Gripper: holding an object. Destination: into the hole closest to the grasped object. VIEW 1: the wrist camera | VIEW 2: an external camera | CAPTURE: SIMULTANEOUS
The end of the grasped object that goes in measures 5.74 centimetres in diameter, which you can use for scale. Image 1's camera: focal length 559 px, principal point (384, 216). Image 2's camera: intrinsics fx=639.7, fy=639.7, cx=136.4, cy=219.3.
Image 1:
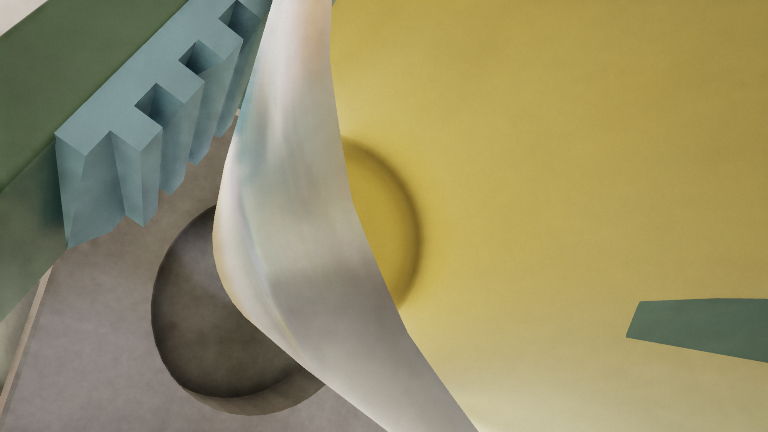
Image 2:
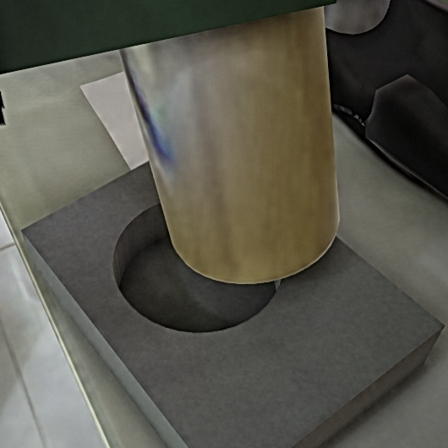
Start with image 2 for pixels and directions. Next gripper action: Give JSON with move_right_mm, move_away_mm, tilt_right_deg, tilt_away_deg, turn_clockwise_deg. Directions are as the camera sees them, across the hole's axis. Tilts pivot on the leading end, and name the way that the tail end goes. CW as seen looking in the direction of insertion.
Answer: {"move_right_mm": -19.2, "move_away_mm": -8.0, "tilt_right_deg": 11, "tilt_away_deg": -10, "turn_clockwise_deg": 0}
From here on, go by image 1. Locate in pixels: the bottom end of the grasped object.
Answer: (322, 238)
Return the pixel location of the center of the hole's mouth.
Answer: (268, 302)
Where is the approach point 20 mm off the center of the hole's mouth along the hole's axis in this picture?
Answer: (300, 309)
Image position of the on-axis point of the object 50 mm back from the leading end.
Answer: (383, 221)
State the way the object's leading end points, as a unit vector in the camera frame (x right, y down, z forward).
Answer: [-0.33, 0.10, 0.94]
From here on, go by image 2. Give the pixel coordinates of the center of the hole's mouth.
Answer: (196, 258)
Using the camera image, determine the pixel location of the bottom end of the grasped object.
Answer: (253, 229)
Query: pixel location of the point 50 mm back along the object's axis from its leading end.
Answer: (233, 102)
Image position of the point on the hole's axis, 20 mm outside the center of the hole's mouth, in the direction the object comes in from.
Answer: (196, 221)
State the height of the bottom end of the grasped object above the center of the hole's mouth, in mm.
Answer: 8 mm
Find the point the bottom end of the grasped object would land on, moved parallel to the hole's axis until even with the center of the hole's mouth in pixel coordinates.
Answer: (252, 243)
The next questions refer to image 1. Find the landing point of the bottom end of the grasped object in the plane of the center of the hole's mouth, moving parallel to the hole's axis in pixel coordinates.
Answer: (308, 239)
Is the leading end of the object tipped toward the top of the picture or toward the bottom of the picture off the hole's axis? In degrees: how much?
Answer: Down, 1°
